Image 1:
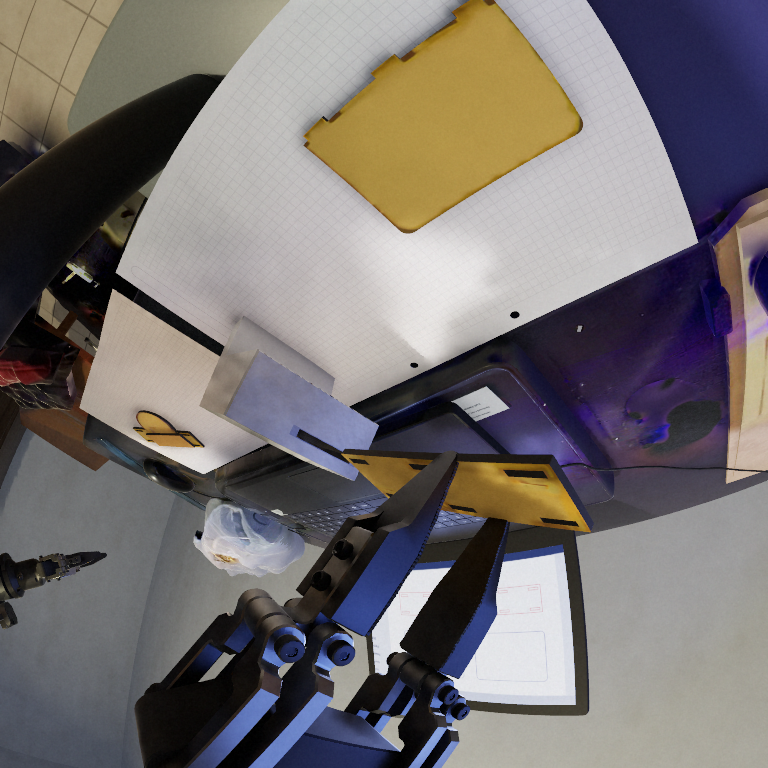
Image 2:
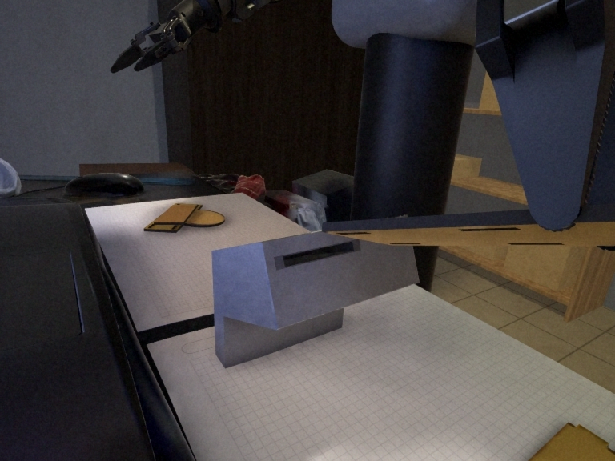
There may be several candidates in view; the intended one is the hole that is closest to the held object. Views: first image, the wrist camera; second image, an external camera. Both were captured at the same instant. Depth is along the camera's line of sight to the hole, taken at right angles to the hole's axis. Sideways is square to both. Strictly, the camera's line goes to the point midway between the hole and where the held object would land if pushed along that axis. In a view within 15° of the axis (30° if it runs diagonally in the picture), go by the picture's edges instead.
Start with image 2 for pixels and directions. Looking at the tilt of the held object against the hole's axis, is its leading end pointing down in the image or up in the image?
up
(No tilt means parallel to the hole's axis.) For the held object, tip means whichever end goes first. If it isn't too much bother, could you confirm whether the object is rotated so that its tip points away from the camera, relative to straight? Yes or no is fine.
No
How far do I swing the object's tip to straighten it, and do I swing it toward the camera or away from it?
6.3°, away from the camera
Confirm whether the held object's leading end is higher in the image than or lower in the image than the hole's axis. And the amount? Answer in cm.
0.5 cm higher
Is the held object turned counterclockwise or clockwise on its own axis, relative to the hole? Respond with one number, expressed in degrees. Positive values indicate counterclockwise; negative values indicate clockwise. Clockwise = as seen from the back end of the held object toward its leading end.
-16.5
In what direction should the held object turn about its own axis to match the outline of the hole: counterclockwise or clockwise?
counterclockwise
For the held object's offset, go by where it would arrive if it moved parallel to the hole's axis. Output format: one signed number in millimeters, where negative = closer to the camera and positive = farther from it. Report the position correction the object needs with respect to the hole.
7
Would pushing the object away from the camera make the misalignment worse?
No
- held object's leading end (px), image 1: (367, 475)
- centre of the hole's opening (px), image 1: (325, 447)
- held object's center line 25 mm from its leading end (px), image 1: (400, 480)
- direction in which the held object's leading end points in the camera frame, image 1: [-0.58, 0.11, 0.81]
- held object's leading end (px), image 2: (359, 234)
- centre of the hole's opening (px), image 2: (320, 253)
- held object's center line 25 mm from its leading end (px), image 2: (420, 233)
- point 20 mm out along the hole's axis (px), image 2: (349, 250)
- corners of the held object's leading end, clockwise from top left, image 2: (321, 222), (391, 237), (391, 245), (320, 231)
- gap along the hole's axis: 3.5 cm
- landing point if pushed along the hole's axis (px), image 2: (306, 242)
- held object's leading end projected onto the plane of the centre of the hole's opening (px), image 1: (329, 461)
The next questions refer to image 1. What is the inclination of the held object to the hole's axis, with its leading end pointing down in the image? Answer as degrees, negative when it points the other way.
5.9
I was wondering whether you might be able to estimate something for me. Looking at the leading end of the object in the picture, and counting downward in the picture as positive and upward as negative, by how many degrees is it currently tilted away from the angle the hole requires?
+5.9°
